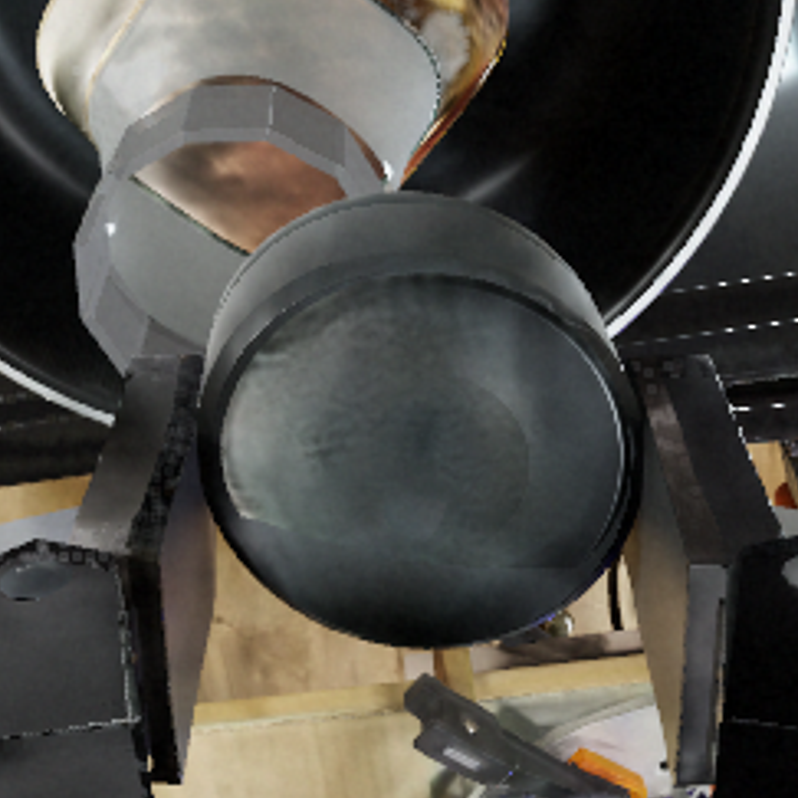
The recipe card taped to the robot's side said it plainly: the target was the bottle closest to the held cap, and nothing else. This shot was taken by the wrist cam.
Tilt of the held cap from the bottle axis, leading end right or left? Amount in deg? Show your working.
Leading end at (409, 379)
10 mm back along its center line: (414, 421)
If it were straight, that would be at (415, 429)
The difference has a component of 1.3 px left
At about 10.88 px/mm, that's 1.3 / 10.88 = 0.1 mm
Its rear end leans asin(0.1 / 10) = 1° that way, so its leading end points right
Answer: 1° right
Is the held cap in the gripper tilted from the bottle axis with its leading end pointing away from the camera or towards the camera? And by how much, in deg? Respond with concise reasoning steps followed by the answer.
Leading end at (409, 379)
10 mm back along its center line: (414, 421)
If it were straight, that would be at (415, 429)
The difference has a component of 7.0 px towards the camera
At about 9.53 px/mm, that's 7.0 / 9.53 = 0.7 mm
Its rear end leans asin(0.7 / 10) = 4° that way, so its leading end points away from the camera
Answer: 4° away
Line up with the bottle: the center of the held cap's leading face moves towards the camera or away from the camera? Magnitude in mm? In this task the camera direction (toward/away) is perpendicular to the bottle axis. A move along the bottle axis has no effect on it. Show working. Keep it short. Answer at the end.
Leading end at (409, 379), bottle at (232, 279)
Gap along the axis ≈ 17.7 mm
Pushed straight on, it lands at (401, 304)
Its miss has a component of 22.5 px away from the camera
Scale that way ≈ 8.44 px/mm
Offset = 22.5 / 8.44 = 2.7 mm
Answer: 2.7 mm towards
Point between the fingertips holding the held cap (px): (415, 444)
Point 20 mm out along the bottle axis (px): (221, 362)
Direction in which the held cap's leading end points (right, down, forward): [0.04, -0.36, 0.93]
